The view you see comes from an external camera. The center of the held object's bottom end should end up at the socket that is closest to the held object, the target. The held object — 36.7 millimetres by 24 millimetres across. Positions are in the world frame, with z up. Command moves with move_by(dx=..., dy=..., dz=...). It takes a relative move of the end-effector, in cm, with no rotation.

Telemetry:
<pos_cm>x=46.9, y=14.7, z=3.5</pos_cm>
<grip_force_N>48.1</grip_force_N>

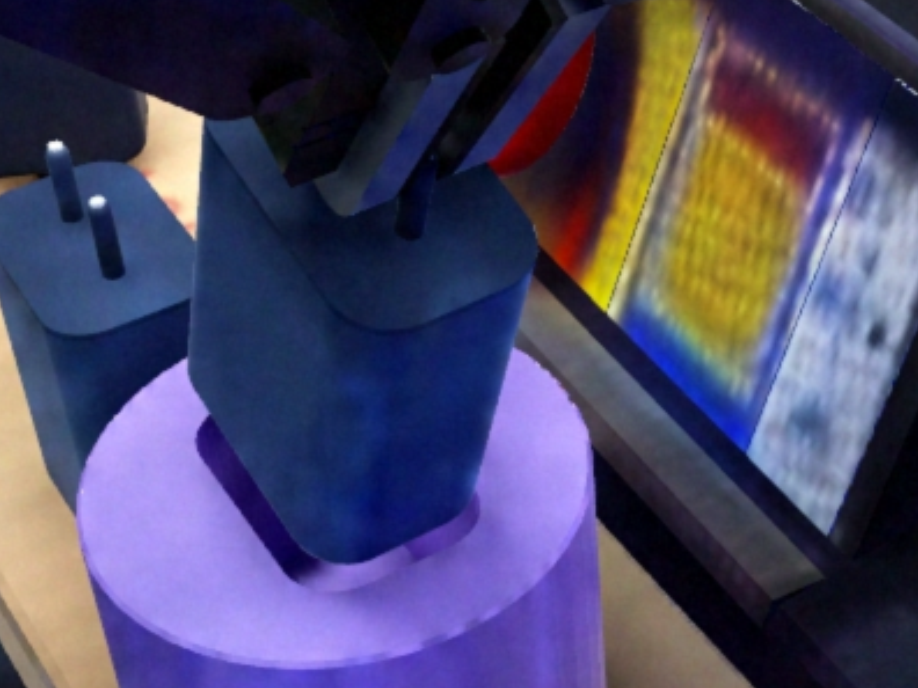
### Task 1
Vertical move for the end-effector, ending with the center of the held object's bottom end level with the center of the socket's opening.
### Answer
move_by(dx=0.0, dy=0.0, dz=-0.7)
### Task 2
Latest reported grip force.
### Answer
48.1 N
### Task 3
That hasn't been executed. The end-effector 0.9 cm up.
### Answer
move_by(dx=0.0, dy=0.0, dz=0.9)
